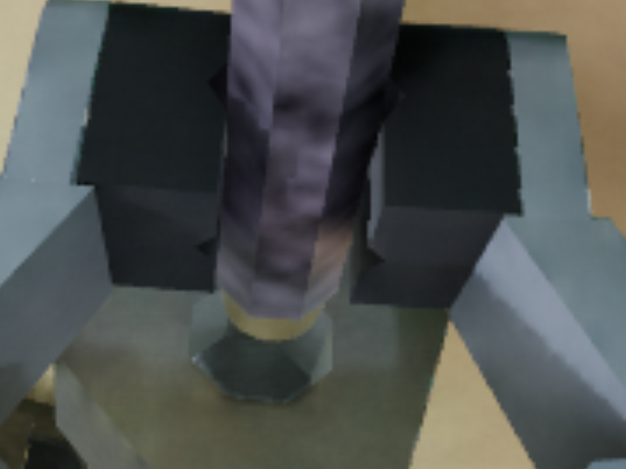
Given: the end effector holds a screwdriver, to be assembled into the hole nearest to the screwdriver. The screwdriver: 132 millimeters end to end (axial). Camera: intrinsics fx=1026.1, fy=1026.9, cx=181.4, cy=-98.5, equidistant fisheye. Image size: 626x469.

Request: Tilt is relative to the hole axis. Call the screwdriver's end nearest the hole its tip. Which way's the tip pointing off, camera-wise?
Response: Away from the camera.
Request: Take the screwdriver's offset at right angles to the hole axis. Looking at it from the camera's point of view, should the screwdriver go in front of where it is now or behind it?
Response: behind
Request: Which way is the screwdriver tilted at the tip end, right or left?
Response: Right
